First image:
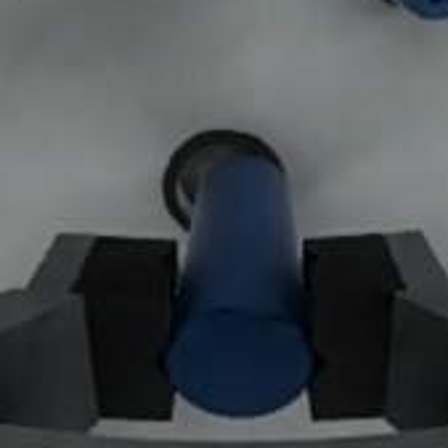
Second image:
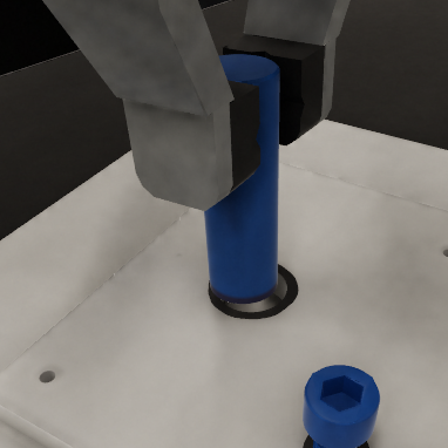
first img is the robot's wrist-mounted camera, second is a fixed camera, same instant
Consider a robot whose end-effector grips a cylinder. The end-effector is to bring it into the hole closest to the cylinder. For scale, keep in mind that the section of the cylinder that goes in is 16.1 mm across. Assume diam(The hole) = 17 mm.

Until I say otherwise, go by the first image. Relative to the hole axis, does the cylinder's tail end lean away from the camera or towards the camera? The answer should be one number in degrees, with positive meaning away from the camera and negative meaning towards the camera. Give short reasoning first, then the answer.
Leading end at (244, 196)
30 mm back along its center line: (242, 279)
If it were straight, that would be at (258, 274)
The difference has a component of 3.4 px away from the camera
At about 6.48 px/mm, that's 3.4 / 6.48 = 0.5 mm
Its tail end leans asin(0.5 / 30) = 1° that way, so its leading end points towards the camera
Answer: 1
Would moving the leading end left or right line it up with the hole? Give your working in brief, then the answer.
Leading end at (244, 196), hole at (225, 188)
Gap along the axis ≈ 3.5 mm
Pushed straight in, it lands at (243, 190)
Its miss has a component of 17.5 px right
Scale that way ≈ 5.71 px/mm
Offset = 17.5 / 5.71 = 3.1 mm
Answer: Left
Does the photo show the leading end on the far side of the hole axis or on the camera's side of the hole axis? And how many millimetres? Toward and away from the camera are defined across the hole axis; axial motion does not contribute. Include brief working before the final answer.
The first image: leading end at (244, 196), hole at (225, 188)
The second image: leading end at (243, 284), hole at (252, 287)
Let g be the gap along the axis, d the offset away from the first image's camera, and s the offset to the right in the first image
s ≈ 3.1 mm
In the first image it looks 1.7 mm out along the axis: 0.34 g + 0.94 d - 0.03 s = 1.7
In the second image it looks 0.9 mm out along the axis: 0.74 g + 0.3 d - 0.6 s = 0.9
Solving: g = 3.5 mm, d = 0.7 mm
Answer: 0.7 mm to the far side
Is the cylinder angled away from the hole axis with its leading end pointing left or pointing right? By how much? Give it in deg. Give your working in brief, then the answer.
Leading end at (244, 196)
30 mm back along its center line: (242, 279)
If it were straight, that would be at (258, 274)
The difference has a component of 16.6 px left
At about 7.64 px/mm, that's 16.6 / 7.64 = 2.2 mm
Its tail end leans asin(2.2 / 30) = 4° that way, so its leading end points right
Answer: 4 degrees right
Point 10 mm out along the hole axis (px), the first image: (227, 209)
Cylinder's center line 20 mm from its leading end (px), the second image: (242, 210)
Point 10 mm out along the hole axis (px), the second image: (251, 256)
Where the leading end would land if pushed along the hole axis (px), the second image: (244, 294)
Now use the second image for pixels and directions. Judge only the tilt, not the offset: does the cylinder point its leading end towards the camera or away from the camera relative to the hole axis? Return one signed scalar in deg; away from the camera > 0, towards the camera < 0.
-4
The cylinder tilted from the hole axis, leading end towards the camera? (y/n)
Yes
